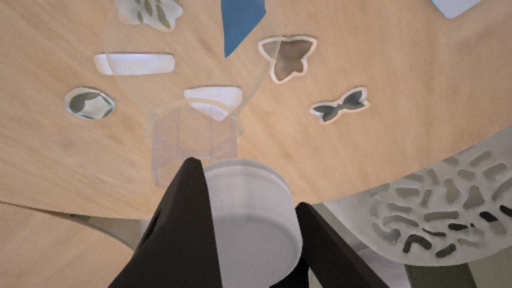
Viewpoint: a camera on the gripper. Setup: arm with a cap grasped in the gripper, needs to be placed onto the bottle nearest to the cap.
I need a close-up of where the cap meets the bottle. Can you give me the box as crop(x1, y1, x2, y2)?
crop(100, 18, 370, 288)
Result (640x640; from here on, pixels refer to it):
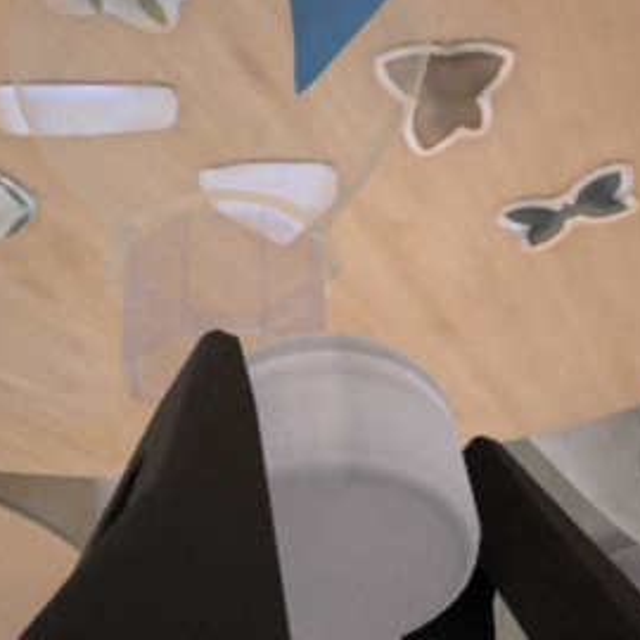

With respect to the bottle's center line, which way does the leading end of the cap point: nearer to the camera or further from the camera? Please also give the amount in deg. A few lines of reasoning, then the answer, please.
If it were straight, the cap would be seen about 66° from end-on
It's seen about 44° from end-on
Its tail end leans 66 - 44 = 22° nearer to the camera, so its leading end points further from the camera
=> 22 degrees further

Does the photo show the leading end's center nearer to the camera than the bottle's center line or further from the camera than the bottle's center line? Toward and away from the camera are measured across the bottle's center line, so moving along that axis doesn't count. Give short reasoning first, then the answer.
Leading end at x=320, y=426, bottle at x=228, y=375
Gap along the axis ≈ 8.2 mm
Pushed straight on, it lands at x=315, y=367
Its miss has a component of 4.2 px nearer to the camera
Scale that way ≈ 3.67 px/mm
Offset = 4.2 / 3.67 = 1.1 mm
=> nearer
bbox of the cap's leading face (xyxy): [191, 324, 446, 511]
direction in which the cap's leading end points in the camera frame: [-0.08, -0.58, 0.81]
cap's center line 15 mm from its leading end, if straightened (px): x=328, y=547
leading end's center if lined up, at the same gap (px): x=228, y=435
